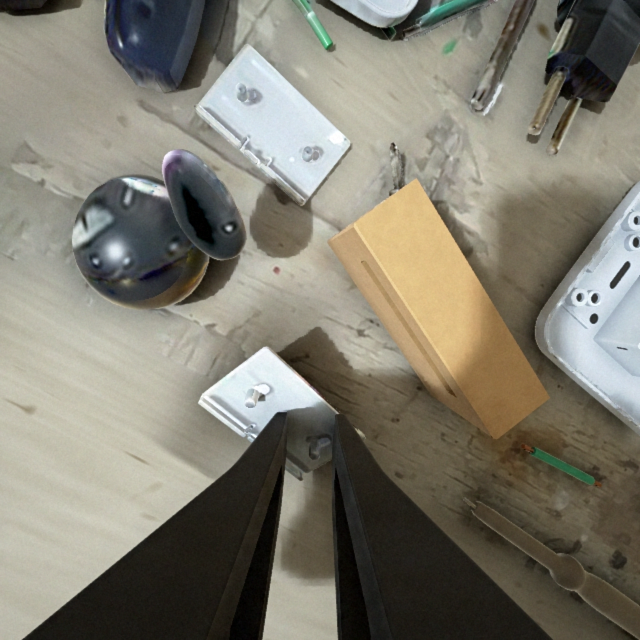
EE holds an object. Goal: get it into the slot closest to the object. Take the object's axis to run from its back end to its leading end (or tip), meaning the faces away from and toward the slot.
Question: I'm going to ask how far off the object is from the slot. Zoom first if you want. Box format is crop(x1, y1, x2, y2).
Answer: crop(180, 220, 520, 560)
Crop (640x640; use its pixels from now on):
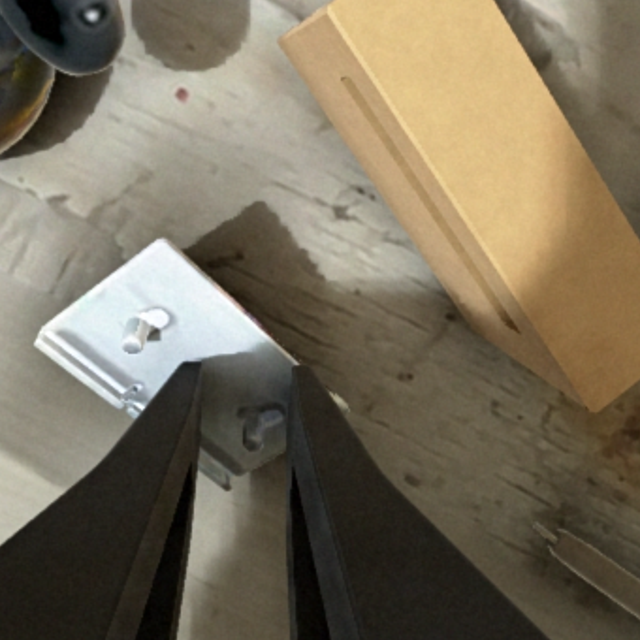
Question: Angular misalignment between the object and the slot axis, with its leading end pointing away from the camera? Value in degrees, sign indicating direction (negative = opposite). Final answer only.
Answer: -21
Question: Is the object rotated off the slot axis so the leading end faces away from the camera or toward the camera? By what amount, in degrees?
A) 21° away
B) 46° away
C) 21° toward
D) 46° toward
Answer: C
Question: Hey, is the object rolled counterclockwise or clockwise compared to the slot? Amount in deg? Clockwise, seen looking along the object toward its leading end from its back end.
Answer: Clockwise, 12°
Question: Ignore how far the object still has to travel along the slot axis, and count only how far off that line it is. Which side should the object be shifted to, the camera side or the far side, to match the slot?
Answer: The camera side, 3 mm.
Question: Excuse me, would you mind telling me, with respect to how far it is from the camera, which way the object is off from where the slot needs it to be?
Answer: Too far from the camera
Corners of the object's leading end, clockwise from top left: (167, 236), (348, 403), (349, 411), (165, 243)
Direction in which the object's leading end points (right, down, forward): [0.76, -0.57, -0.31]
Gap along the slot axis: 31 mm
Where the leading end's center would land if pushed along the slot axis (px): (426, 209)
